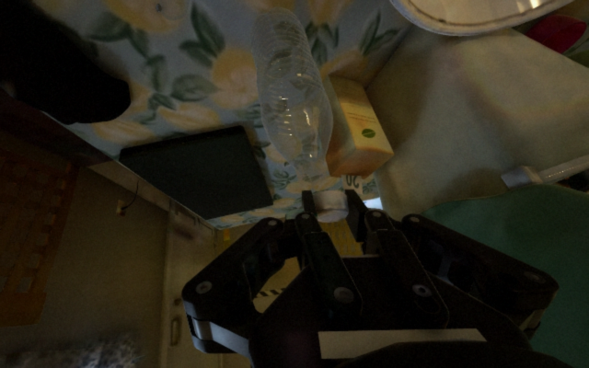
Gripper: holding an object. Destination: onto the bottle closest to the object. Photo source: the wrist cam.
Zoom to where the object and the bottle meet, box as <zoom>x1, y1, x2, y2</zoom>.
<zoom>270, 150, 370, 250</zoom>
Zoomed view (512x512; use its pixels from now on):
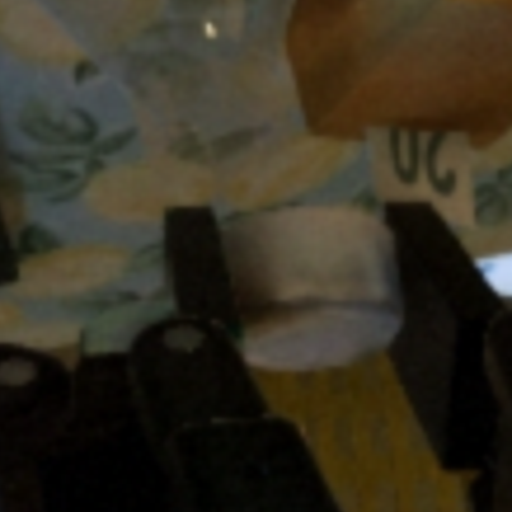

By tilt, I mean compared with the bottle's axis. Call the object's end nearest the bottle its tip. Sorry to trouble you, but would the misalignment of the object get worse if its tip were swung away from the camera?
Yes

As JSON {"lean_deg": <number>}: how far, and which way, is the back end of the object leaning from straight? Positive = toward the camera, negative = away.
{"lean_deg": 5}

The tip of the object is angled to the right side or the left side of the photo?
It is angled to the right side.

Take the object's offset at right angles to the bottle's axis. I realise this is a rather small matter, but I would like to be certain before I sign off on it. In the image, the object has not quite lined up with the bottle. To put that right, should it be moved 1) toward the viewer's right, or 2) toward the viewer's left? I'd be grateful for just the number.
2

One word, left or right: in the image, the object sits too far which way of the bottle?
right
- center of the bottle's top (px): [221, 151]
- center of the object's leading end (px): [297, 248]
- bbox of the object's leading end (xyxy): [200, 202, 394, 288]
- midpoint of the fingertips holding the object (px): [294, 263]
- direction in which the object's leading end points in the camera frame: [-0.03, -0.87, 0.50]
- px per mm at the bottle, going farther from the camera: 2.9
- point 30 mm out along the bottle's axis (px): [266, 334]
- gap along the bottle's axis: 18.3 mm
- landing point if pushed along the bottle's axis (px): [268, 140]
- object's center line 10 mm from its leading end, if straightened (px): [314, 311]
